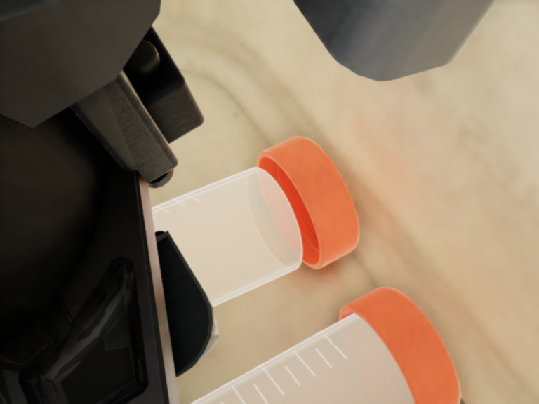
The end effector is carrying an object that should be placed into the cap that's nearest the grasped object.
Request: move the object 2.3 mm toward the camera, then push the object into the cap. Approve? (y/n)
No. Swing the object's back end 3° down in the image and 7° away from the camera, pivoting on its leading end. Then make that move, and slide it straight in.
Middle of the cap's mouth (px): (288, 211)
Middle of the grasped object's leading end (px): (273, 219)
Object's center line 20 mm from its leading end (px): (207, 246)
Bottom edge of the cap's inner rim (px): (314, 265)
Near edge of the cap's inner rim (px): (304, 203)
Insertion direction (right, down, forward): [0.87, -0.42, 0.27]
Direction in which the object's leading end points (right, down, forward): [0.86, -0.35, 0.37]
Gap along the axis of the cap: 4.1 mm
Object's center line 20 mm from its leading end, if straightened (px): (207, 251)
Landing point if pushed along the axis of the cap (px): (286, 212)
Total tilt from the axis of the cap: 7°
